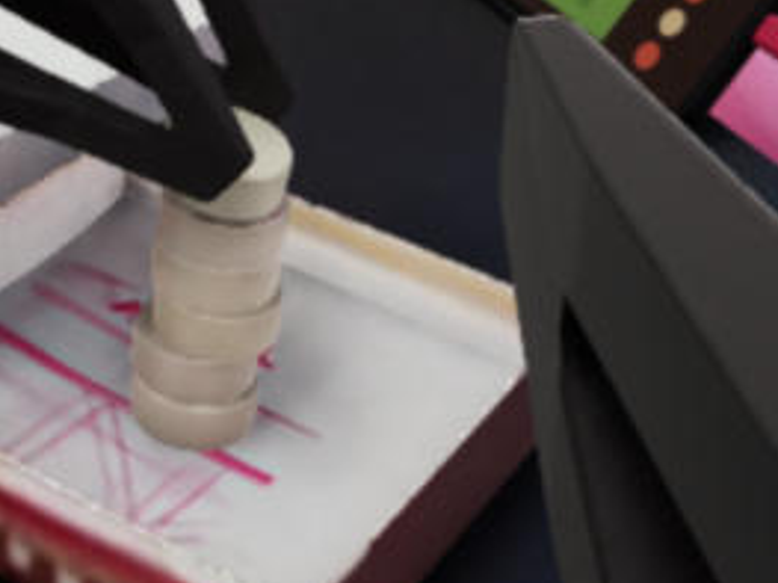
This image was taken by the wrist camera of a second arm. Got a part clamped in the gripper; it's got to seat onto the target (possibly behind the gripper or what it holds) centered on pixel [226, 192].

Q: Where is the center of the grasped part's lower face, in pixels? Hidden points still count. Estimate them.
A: [217, 182]
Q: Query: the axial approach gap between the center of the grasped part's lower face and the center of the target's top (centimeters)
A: 0.60 cm
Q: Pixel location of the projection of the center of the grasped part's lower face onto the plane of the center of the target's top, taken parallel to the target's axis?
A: [214, 208]
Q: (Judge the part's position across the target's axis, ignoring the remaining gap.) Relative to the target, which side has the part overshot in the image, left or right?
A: Left
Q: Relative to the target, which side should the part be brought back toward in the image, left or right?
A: Right
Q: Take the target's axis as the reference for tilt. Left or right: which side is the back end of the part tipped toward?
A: Right
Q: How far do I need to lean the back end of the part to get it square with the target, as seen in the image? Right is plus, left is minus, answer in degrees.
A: -9°
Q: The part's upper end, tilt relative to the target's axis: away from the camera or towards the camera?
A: Towards
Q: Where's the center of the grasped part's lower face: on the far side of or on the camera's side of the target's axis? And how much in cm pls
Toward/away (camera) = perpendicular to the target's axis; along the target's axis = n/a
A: Camera's side, 0.69 cm
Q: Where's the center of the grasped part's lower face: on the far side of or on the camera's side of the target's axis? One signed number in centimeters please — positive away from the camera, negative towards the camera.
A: -0.69
